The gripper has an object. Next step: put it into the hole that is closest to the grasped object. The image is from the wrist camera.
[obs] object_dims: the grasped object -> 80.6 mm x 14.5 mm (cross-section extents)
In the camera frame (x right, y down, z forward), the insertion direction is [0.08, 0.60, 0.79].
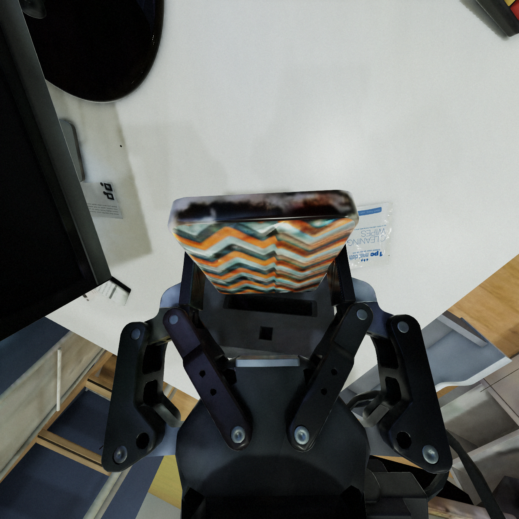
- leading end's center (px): (267, 285)
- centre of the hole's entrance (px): (269, 304)
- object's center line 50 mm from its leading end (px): (265, 261)
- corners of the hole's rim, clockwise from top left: (230, 294), (312, 301), (312, 316), (227, 308)
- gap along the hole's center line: 33 mm
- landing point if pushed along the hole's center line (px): (268, 302)
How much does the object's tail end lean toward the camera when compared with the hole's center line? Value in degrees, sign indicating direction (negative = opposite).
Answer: 12
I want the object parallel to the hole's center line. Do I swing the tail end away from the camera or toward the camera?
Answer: away
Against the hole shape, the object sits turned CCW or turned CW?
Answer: CCW
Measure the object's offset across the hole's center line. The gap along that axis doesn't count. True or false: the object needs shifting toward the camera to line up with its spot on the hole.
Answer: True
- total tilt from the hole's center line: 12°
